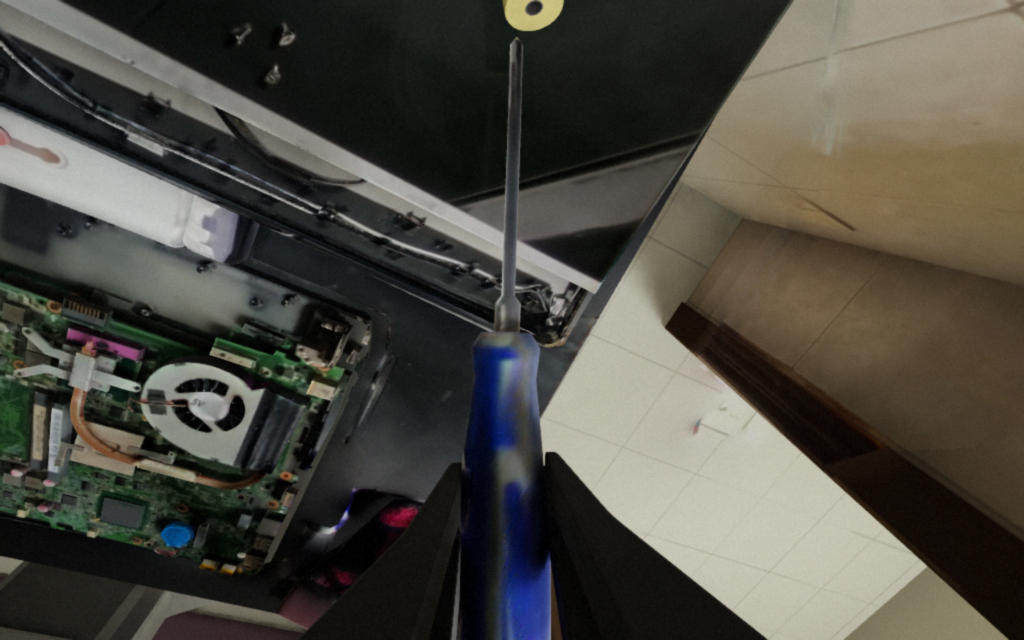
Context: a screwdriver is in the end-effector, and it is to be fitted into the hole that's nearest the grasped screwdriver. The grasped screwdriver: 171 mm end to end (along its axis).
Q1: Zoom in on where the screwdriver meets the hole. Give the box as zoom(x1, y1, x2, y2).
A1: zoom(450, 0, 600, 150)
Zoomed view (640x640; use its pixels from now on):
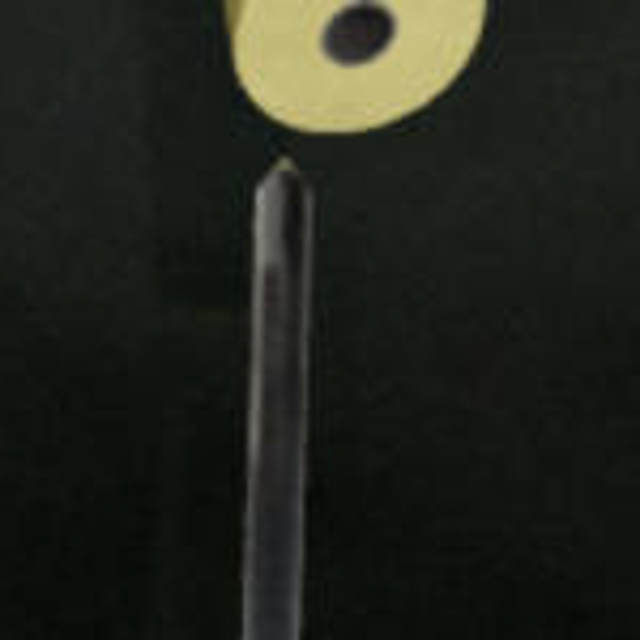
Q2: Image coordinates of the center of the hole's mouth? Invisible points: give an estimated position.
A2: (358, 34)
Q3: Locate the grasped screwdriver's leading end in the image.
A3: (284, 156)
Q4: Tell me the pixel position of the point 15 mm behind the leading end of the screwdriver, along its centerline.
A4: (279, 365)
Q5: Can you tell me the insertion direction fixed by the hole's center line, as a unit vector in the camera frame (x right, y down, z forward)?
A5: [-0.14, -0.99, 0.06]
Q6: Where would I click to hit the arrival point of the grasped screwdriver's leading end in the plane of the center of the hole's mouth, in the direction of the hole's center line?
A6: (262, 8)
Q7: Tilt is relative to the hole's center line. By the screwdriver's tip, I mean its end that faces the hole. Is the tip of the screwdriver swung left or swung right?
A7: It's swung right.
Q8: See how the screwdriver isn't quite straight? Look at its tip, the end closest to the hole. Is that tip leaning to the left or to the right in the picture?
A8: Right
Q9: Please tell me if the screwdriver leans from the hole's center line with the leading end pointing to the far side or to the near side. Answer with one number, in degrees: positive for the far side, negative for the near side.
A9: 3
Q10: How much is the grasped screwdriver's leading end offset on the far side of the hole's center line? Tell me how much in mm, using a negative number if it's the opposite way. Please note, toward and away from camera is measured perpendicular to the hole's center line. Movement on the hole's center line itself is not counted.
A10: -4.2
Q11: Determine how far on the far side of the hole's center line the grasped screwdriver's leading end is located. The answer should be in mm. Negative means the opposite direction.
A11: -4.2
